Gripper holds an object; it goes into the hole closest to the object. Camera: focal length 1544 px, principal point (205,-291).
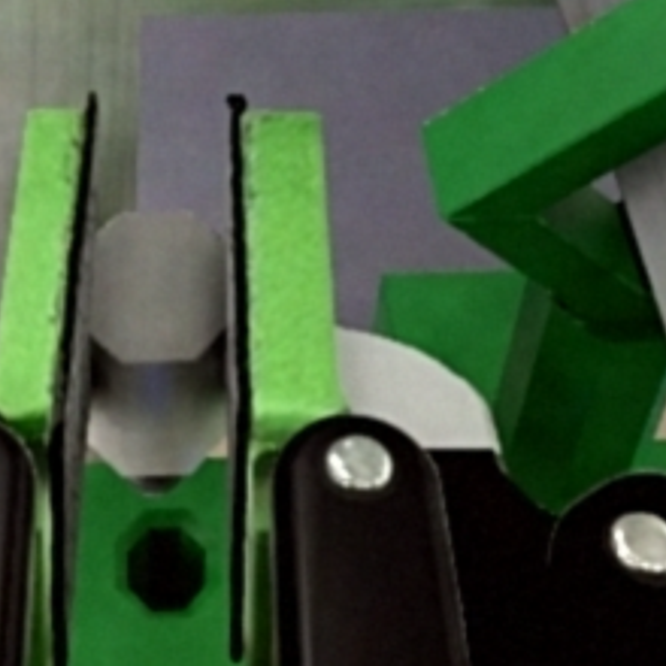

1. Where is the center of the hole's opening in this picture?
(167,561)
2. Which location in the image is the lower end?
(154,480)
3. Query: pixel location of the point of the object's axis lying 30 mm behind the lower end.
(155,329)
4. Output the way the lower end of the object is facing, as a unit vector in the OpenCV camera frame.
[-0.02, 0.79, 0.61]
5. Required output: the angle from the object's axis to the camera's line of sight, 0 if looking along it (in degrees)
26°
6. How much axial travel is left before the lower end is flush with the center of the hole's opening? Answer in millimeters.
15 mm
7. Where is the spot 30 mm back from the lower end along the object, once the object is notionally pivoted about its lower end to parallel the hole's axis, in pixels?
(159,320)
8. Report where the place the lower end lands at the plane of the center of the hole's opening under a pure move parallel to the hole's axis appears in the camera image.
(152,548)
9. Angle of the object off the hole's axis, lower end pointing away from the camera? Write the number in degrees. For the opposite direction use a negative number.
2
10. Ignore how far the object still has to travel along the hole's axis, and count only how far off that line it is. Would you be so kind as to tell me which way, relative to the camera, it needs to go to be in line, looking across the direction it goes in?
Toward the camera
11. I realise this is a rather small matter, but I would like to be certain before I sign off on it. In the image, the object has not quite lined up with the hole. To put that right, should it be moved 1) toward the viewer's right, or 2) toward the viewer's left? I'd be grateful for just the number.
1
